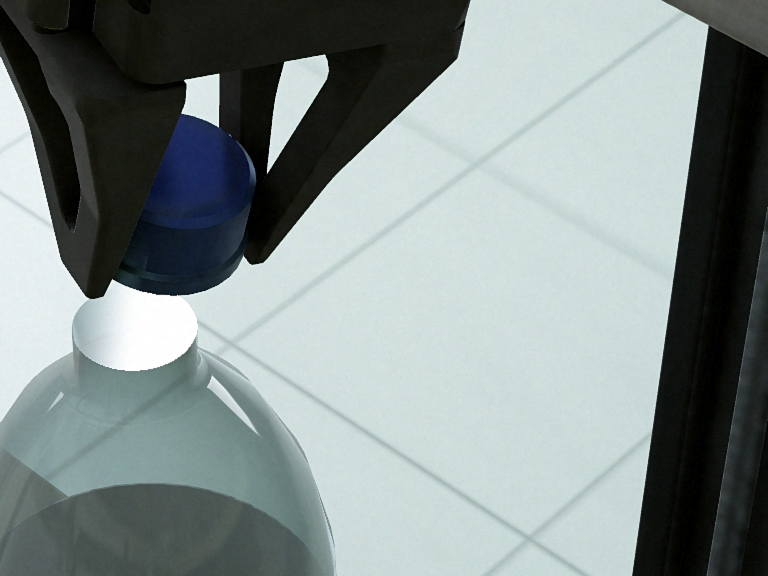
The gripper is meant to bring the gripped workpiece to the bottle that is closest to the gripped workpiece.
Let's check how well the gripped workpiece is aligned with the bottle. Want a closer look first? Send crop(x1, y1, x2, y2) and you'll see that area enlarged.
crop(0, 80, 310, 390)
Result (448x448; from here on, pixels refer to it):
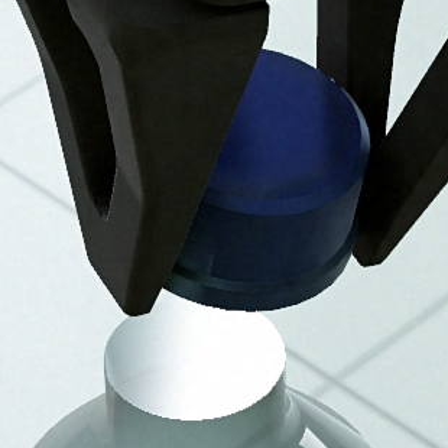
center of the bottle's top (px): [194, 356]
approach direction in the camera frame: [-0.03, 0.73, 0.68]
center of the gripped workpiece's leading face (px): [232, 220]
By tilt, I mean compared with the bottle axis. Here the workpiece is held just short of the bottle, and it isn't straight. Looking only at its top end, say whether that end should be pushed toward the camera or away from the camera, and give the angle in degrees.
Away from the camera, 4°
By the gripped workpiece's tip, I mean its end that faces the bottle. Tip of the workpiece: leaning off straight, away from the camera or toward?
Away
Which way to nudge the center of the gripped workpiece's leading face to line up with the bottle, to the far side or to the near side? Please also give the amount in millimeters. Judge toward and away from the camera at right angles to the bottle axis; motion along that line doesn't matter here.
near side, 10.5 mm
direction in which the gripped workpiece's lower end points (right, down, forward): [-0.21, 0.68, 0.70]
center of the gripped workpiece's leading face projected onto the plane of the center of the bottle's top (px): [234, 306]
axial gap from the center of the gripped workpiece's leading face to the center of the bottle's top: 16.6 mm
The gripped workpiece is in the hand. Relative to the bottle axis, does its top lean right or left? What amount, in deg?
right, 10°
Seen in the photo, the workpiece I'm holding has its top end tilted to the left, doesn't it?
No
